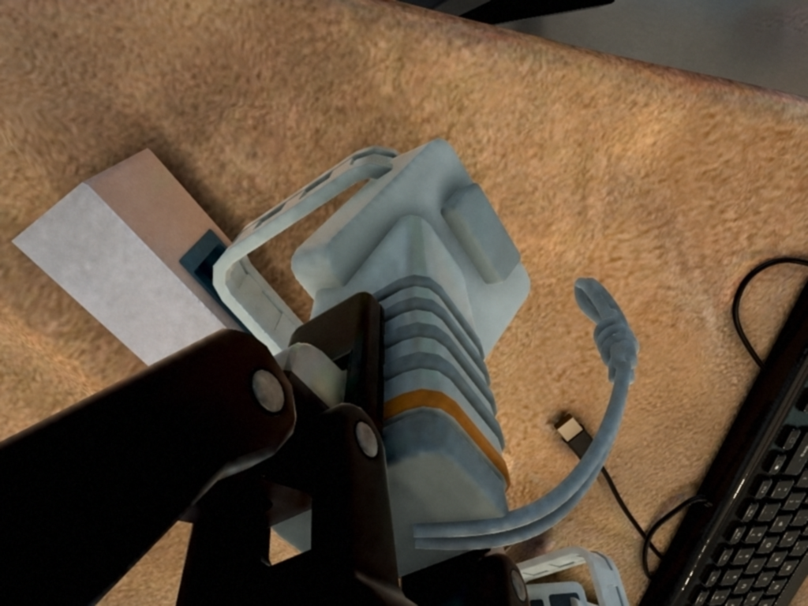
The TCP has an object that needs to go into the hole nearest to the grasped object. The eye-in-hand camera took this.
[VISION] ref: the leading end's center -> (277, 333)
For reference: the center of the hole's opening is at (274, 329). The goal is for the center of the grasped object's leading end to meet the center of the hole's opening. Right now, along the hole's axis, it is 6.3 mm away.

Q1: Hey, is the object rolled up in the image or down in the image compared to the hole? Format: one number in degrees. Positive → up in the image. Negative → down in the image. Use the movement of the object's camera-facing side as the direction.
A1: 0

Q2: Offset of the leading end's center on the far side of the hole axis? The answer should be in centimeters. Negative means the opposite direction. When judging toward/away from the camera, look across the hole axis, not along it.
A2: -1.0

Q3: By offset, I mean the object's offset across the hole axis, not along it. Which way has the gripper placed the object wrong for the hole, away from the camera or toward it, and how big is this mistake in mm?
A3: Toward the camera, 10 mm.

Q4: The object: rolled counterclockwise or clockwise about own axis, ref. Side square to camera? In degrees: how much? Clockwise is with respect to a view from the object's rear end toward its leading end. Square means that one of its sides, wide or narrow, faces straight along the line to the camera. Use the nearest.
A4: Counterclockwise, 20 degrees

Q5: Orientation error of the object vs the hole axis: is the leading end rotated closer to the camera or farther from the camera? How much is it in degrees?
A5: Closer, 1 degree
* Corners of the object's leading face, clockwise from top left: (233, 258), (330, 368), (320, 408), (210, 289)
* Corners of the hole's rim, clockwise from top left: (219, 242), (336, 373), (326, 413), (193, 272)
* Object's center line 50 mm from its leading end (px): (385, 270)
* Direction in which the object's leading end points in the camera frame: [-0.84, 0.46, 0.29]
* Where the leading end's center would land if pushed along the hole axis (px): (265, 340)
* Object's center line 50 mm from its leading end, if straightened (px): (384, 271)
